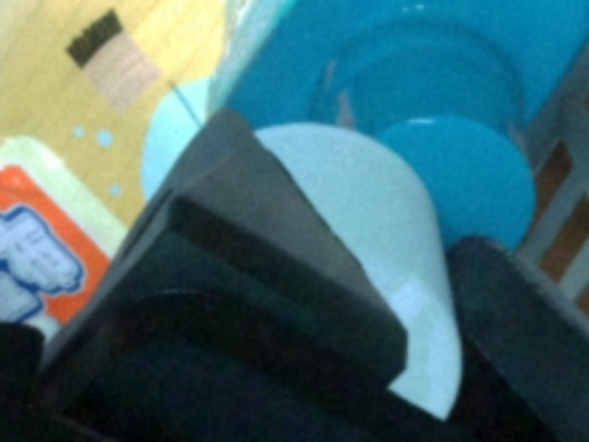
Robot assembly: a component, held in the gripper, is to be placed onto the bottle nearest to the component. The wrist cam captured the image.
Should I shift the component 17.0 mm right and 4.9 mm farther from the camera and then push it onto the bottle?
No. Swing the component's back end 4° closer to the camera, pivoting on its leading end. Then make that move, and guide it straight on.
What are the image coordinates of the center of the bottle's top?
[436, 208]
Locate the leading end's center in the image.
[301, 236]
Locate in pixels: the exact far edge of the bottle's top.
[444, 292]
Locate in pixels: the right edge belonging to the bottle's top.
[536, 196]
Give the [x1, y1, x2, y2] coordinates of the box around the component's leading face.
[164, 120, 437, 342]
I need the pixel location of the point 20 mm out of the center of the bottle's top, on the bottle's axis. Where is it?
[453, 295]
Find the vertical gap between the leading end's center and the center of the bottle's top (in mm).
10.6 mm
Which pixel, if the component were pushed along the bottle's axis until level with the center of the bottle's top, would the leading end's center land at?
[299, 192]
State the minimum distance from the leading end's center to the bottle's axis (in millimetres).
17.7 mm
